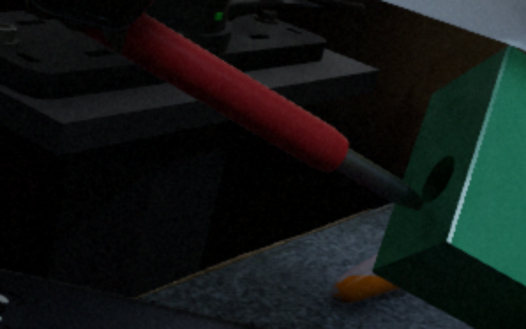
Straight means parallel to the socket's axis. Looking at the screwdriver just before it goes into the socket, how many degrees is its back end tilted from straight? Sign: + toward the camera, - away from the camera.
+10°
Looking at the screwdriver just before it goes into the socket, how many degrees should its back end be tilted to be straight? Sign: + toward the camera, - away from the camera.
-10°
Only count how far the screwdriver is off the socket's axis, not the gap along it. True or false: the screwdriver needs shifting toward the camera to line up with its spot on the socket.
False
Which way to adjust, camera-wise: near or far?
Far.
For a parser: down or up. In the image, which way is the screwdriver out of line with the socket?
down
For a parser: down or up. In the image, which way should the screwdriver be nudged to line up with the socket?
up
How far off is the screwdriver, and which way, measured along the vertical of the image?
4.8 mm toward the bottom
